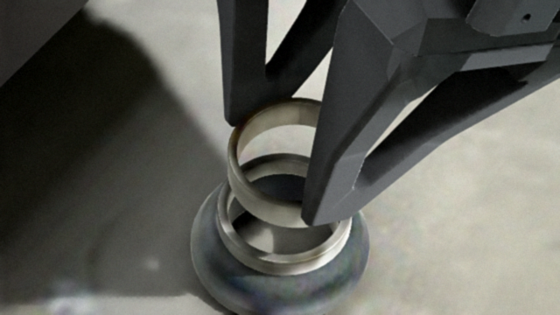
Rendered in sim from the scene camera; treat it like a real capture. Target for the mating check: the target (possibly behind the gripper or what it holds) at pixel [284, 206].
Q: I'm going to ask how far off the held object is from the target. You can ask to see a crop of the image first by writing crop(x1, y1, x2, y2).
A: crop(190, 55, 450, 315)
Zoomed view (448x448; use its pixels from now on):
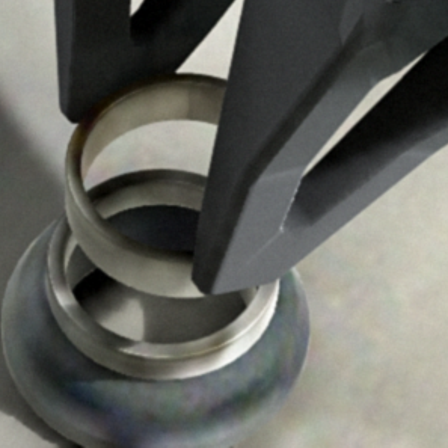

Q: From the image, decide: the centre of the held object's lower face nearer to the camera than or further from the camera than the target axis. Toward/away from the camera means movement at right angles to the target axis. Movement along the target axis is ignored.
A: further

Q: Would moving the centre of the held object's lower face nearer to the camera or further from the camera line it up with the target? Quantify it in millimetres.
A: nearer, 1.4 mm

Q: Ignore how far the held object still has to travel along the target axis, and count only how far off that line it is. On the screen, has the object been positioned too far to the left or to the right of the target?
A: It has been positioned too far to the right.

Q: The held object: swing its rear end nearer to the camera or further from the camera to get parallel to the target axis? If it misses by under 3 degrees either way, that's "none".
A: none

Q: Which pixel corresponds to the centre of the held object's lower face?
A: [182, 201]

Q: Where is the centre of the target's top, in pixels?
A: [163, 260]

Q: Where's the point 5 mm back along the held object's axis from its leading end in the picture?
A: [183, 181]

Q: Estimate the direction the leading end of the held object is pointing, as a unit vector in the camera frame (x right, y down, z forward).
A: [-0.02, 0.59, 0.80]

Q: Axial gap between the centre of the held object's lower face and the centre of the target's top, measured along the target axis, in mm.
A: 13.2 mm

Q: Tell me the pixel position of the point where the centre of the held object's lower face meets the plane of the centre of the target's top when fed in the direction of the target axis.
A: [179, 253]

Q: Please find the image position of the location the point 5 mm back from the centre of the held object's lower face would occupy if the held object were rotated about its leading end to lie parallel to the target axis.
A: [183, 180]

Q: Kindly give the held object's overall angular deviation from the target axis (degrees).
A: 1 degree
